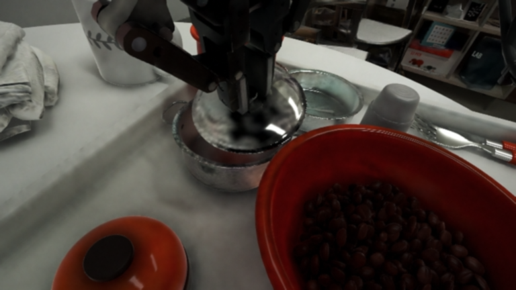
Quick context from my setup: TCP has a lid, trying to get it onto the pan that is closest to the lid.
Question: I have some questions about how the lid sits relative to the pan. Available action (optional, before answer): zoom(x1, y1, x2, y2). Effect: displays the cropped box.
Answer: zoom(100, 0, 360, 260)
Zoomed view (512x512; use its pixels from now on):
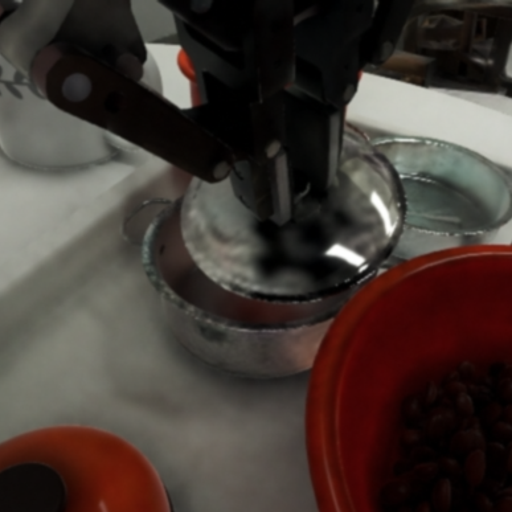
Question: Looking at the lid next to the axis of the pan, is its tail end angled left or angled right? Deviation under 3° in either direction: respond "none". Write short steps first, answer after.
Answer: Leading end at (292, 204)
10 mm back along its center line: (290, 188)
If it were straight, that would be at (294, 183)
The difference has a component of 3.9 px left
At about 2.6 px/mm, that's 3.9 / 2.6 = 1.5 mm
Its tail end leans asin(1.5 / 10) = 9° that way, so its leading end points right
So: left
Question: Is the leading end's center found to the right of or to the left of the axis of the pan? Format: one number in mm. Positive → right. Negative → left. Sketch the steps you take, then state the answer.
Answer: Leading end at (292, 204), pan at (263, 242)
Gap along the axis ≈ 18.4 mm
Pushed straight on, it lands at (290, 240)
Its miss has a component of 26.3 px right
Scale that way ≈ 2.36 px/mm
Offset = 26.3 / 2.36 = 11.1 mm
So: 11.1
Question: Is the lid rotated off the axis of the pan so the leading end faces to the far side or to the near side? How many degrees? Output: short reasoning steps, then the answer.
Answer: If it were straight, the lid would be seen about 55° from end-on
It's seen about 39° from end-on
Its tail end leans 55 - 39 = 16° to the near side, so its leading end points to the far side
So: far side, 16°
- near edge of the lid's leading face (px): (295, 304)
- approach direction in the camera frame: [-0.09, 0.72, 0.69]
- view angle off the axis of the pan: 51°
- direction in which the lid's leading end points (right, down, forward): [0.06, 0.50, 0.87]
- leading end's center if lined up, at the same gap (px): (264, 206)
